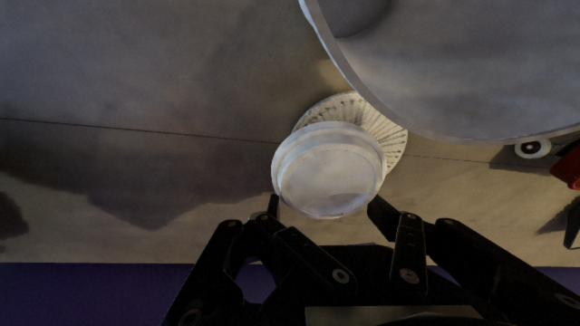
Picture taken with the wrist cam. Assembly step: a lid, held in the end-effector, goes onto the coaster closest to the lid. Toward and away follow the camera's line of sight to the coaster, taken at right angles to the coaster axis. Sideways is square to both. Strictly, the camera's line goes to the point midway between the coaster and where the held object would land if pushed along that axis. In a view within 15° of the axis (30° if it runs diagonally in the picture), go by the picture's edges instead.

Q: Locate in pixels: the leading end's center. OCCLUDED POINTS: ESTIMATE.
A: [325, 172]

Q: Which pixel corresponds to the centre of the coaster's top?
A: [346, 154]

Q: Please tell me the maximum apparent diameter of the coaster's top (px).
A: 127 px

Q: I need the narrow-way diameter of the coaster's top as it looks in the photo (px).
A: 96 px

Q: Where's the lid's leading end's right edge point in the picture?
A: [382, 151]

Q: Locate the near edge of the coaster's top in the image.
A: [325, 101]

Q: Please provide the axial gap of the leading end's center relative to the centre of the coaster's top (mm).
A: 15.7 mm

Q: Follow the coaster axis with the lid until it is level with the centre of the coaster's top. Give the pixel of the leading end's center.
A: [322, 161]

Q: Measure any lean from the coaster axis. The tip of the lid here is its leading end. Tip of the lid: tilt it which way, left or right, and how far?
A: 3° to the left

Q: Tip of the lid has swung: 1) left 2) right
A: 2

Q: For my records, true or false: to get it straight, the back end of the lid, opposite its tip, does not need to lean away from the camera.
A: False
